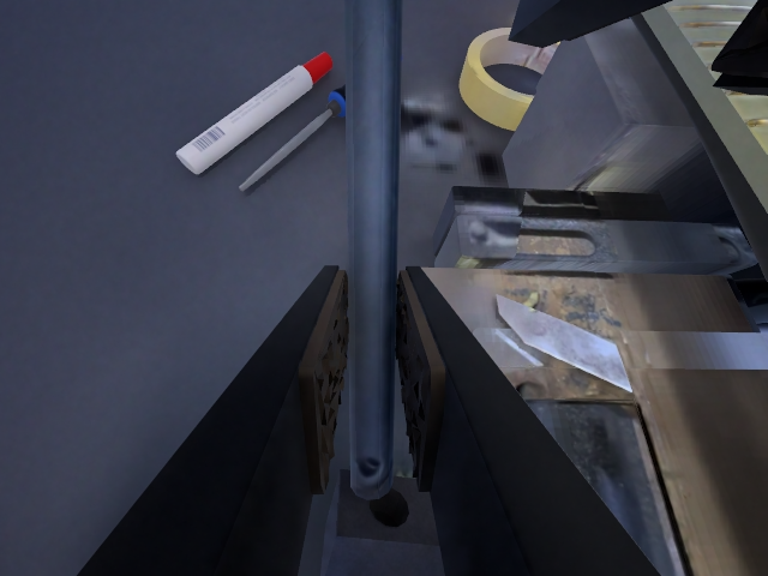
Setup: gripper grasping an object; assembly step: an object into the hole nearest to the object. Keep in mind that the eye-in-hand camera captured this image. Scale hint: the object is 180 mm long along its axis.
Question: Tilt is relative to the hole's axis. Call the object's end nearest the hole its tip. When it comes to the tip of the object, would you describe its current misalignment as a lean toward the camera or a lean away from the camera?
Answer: Away

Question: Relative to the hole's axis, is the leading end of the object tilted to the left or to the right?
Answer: Right

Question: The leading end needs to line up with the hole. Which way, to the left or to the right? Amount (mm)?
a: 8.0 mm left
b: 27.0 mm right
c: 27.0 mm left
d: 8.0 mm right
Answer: d

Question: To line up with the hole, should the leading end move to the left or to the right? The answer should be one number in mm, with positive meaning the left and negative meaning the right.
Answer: -8.0

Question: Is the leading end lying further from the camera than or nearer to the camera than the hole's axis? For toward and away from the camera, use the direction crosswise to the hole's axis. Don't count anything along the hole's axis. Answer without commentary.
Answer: Nearer

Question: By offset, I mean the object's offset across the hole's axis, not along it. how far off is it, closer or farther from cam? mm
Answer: closer, 6.9 mm
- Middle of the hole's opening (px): (388, 505)
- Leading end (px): (371, 479)
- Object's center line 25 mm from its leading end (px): (371, 411)
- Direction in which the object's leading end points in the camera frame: [-0.01, 0.98, 0.18]
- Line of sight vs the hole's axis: 44.5 deg
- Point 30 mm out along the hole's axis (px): (411, 431)
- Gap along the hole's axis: 13.0 mm
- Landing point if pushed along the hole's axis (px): (362, 512)
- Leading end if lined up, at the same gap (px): (398, 474)
